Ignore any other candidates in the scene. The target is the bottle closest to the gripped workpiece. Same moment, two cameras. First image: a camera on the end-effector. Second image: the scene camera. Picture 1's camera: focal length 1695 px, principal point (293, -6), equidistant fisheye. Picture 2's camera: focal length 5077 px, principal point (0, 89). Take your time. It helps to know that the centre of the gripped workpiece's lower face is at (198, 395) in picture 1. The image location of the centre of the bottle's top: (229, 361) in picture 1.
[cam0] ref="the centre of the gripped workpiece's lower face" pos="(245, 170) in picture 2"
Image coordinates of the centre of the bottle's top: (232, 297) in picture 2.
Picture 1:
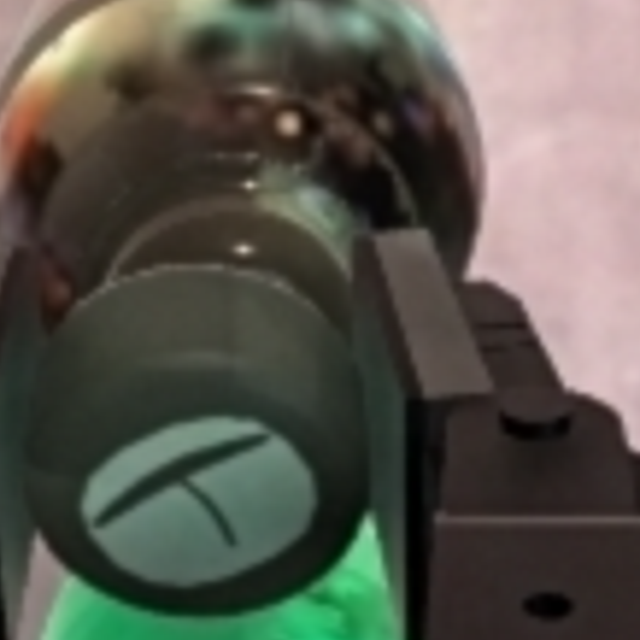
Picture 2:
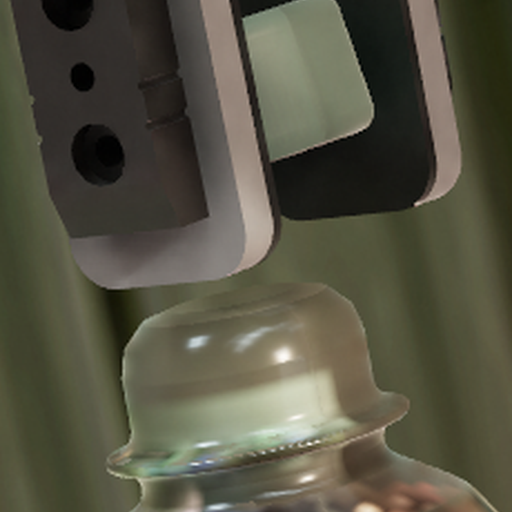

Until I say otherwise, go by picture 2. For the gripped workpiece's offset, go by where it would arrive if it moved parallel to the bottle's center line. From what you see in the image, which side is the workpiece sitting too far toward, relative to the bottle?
The right
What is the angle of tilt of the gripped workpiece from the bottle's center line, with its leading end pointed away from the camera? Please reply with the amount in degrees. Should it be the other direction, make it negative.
-5
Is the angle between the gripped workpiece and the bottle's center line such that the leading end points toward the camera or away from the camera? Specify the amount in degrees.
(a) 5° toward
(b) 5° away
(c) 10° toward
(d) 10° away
a
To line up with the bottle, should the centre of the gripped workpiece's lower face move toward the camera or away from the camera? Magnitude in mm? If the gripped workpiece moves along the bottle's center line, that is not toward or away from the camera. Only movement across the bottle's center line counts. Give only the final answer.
Toward, 0.6 mm
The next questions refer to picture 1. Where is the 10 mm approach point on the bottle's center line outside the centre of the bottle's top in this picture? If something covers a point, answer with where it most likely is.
(231, 408)
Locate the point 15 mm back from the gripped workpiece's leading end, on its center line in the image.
(201, 501)
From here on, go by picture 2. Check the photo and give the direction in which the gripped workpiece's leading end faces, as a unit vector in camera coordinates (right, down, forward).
[0.33, 0.94, -0.02]
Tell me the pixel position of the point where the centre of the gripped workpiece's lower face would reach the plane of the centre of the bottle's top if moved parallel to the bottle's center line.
(270, 289)
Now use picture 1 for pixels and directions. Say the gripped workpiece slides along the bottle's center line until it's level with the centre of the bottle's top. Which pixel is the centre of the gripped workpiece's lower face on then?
(197, 334)
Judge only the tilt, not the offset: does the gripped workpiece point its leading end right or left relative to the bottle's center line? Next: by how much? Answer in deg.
0°
